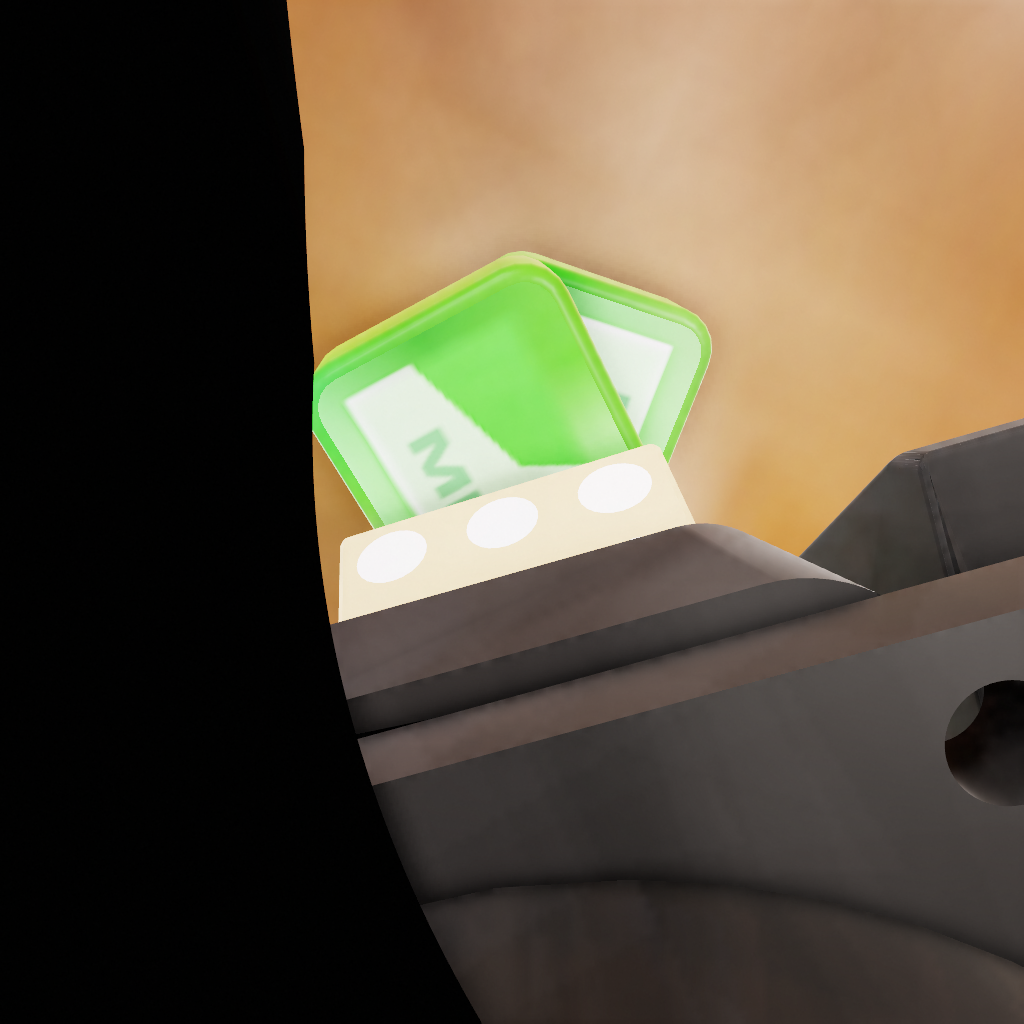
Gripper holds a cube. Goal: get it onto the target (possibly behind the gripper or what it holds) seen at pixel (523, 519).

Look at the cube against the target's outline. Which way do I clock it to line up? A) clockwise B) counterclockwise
B
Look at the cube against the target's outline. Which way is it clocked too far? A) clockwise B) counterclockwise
A
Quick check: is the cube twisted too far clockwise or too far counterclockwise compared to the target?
clockwise
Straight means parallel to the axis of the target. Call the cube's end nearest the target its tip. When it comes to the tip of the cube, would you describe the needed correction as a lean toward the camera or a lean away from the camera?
Away
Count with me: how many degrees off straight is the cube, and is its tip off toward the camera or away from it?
18 degrees, toward the camera.
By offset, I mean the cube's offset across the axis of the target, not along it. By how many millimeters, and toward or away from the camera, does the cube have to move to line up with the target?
11.7 mm toward the camera.
